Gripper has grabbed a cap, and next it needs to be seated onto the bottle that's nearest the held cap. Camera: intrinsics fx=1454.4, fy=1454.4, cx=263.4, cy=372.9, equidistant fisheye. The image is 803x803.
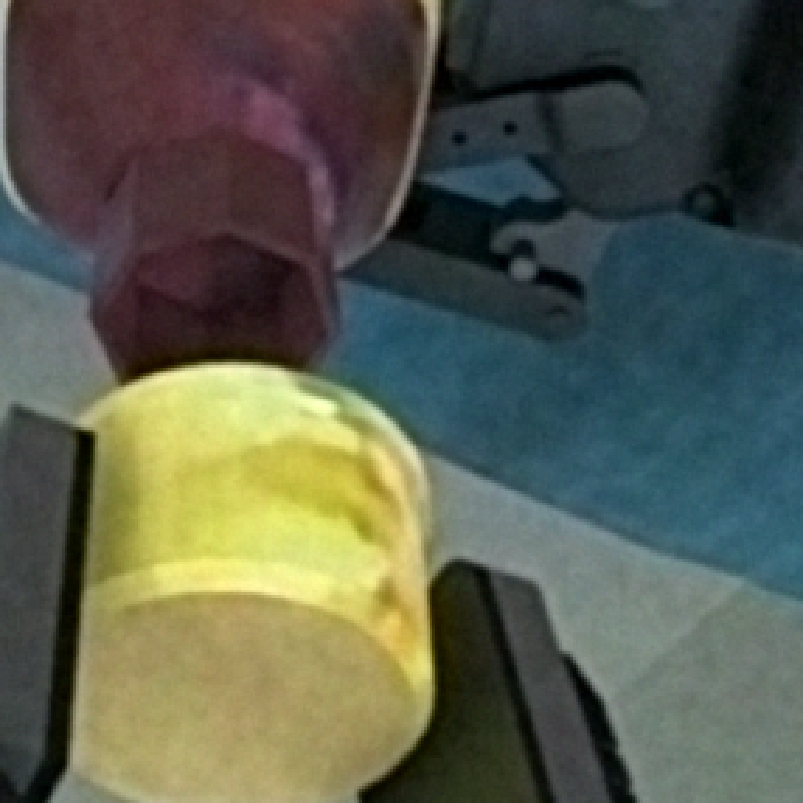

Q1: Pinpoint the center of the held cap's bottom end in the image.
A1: [235, 511]

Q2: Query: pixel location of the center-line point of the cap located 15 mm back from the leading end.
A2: [233, 642]

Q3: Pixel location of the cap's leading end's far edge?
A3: [236, 641]

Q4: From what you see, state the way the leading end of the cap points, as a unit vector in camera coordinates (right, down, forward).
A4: [0.00, -0.61, 0.79]

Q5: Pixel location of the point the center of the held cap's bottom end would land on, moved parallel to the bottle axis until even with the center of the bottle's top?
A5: [230, 257]

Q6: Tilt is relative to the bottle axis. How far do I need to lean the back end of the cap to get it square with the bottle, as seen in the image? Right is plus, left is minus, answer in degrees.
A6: 2°

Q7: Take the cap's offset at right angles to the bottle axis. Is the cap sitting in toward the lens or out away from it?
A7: in

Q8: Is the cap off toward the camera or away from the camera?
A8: toward the camera

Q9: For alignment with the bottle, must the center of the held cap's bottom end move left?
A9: yes

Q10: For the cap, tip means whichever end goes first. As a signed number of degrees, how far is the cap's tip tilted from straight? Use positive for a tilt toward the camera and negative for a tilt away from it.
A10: -2°

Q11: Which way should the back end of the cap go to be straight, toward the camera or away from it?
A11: Away from the camera, by 2°.

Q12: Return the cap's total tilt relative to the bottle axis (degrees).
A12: 3
